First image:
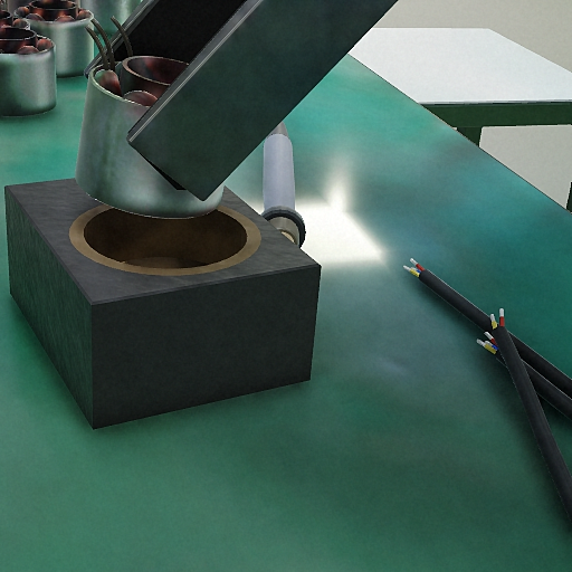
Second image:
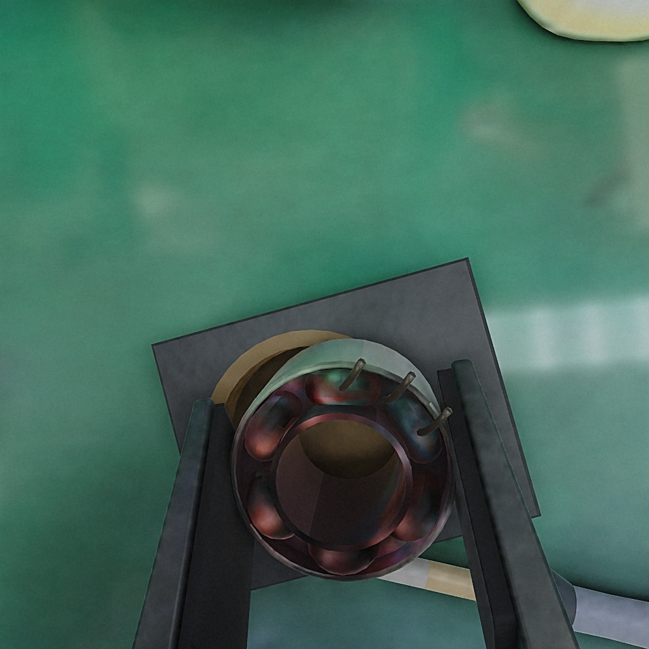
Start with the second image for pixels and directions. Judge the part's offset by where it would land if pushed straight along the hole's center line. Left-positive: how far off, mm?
-10.1 mm

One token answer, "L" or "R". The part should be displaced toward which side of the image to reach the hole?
L

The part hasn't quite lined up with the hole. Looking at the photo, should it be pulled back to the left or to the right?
It should be pulled back to the left.

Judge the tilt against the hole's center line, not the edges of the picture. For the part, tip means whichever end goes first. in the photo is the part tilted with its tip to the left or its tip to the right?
right

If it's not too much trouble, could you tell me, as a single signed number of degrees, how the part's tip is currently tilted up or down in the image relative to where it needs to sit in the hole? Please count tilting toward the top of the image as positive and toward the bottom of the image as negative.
+8.3°

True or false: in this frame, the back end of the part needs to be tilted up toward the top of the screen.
True

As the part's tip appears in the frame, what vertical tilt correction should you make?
Tip tilted down

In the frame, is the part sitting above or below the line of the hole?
Above

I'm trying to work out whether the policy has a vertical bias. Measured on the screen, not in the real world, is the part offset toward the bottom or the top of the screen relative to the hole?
Top
